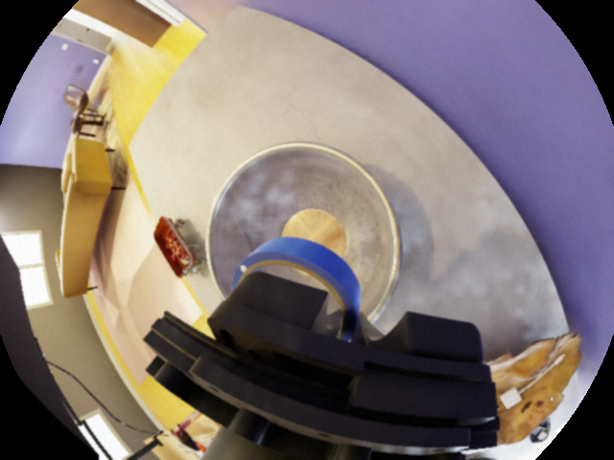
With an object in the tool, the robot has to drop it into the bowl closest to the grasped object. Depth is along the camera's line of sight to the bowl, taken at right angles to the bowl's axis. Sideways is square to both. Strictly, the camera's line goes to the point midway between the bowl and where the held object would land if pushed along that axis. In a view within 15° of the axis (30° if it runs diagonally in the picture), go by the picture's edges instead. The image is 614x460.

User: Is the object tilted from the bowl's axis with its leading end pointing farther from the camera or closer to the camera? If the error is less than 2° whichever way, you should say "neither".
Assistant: closer
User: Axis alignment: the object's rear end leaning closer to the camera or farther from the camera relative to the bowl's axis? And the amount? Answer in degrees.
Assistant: farther, 9.3°
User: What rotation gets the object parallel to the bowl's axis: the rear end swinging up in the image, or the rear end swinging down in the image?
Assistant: up
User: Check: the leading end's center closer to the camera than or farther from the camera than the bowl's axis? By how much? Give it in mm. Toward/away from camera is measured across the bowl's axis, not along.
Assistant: closer, 3.2 mm
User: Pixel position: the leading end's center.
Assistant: (299, 293)
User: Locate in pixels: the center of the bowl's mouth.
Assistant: (286, 251)
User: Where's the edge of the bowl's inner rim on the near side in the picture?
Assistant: (381, 195)
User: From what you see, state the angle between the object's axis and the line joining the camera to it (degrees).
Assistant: 41.8°
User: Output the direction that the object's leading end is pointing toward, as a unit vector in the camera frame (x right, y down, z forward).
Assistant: [0.32, -0.33, 0.89]
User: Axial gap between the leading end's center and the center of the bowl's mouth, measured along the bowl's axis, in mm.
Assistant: 23.6 mm
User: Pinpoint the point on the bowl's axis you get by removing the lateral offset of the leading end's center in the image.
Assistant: (274, 255)
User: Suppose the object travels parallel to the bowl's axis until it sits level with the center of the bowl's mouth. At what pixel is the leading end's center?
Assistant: (309, 285)
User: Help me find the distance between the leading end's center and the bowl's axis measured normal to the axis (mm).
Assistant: 36.0 mm
